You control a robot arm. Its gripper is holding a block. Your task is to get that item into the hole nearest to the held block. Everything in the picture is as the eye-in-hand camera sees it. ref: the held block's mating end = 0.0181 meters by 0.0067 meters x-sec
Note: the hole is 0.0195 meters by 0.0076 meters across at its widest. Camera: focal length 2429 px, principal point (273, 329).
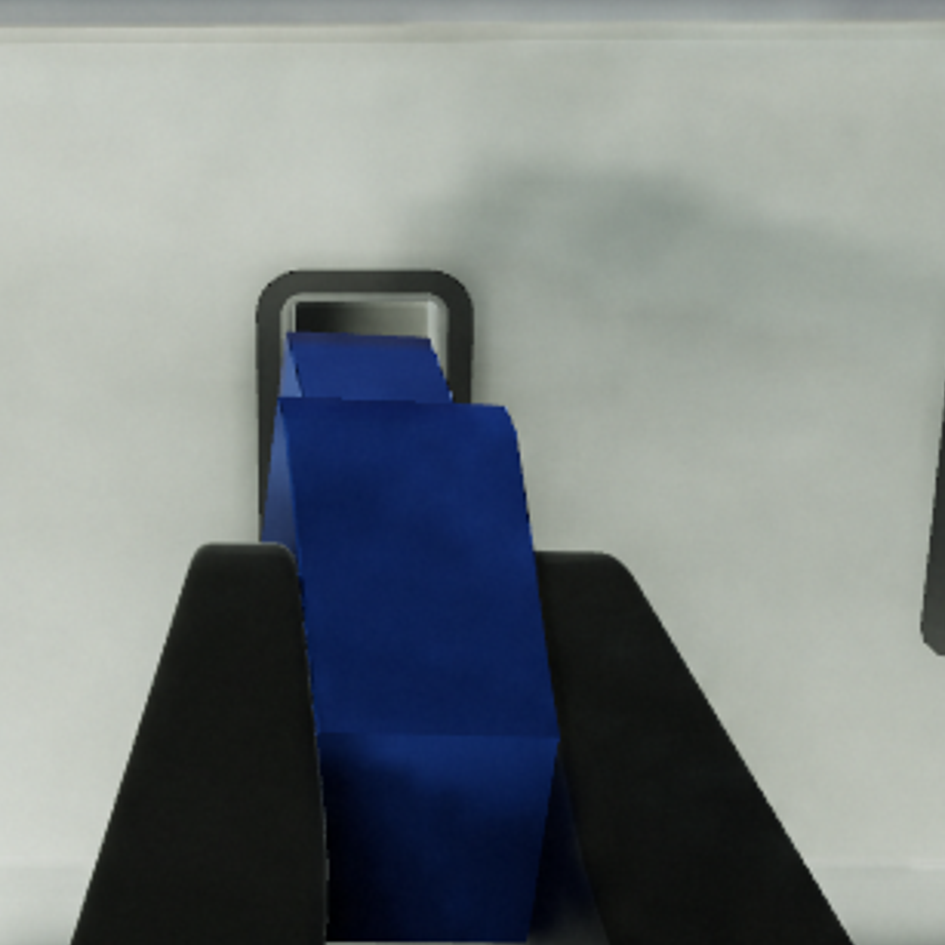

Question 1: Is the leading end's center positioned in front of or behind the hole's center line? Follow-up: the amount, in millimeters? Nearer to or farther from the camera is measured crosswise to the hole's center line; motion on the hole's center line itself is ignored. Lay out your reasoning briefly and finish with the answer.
Leading end at (337, 508), hole at (364, 473)
Gap along the axis ≈ 13.3 mm
Pushed straight in, it lands at (335, 389)
Its miss has a component of 84.0 px toward the viewer
Scale that way ≈ 17.21 px/mm
Offset = 84.0 / 17.21 = 4.9 mm
Answer: in front, 4.9 mm
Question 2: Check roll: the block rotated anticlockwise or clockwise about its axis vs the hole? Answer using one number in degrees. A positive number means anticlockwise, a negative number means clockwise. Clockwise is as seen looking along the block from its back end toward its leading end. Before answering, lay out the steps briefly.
Across its leading end, its midline runs from (266, 505) to (407, 510)
Matched to the hole, that would run from (266, 512) to (407, 503)
So it's rolled about 6° clockwise
Answer: -6
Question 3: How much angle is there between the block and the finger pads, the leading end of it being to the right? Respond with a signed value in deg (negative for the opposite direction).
0
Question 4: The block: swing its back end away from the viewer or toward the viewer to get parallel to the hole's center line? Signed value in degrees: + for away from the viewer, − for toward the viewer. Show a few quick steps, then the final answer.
Leading end at (337, 508)
20 mm back along its center line: (402, 754)
If it were straight, that would be at (339, 742)
The difference has a component of 15.4 px away from the viewer
At about 21.53 px/mm, that's 15.4 / 21.53 = 0.7 mm
Its back end leans asin(0.7 / 20) = 2° that way, so its leading end points toward the viewer
Answer: -2
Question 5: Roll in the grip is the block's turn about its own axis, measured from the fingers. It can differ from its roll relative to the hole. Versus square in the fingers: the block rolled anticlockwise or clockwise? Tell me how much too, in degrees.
clockwise, 1°
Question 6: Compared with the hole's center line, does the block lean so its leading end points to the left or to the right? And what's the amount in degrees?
left, 7°
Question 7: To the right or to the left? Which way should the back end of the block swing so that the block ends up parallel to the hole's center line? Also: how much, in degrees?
left, 7°
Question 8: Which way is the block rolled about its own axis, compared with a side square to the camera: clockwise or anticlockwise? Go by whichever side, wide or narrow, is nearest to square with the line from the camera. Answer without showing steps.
clockwise
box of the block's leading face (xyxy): [248, 330, 430, 672]
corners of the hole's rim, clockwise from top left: (290, 302), (438, 302), (433, 633), (293, 633)
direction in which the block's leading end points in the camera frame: [-0.11, -0.42, 0.90]
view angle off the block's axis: 30°
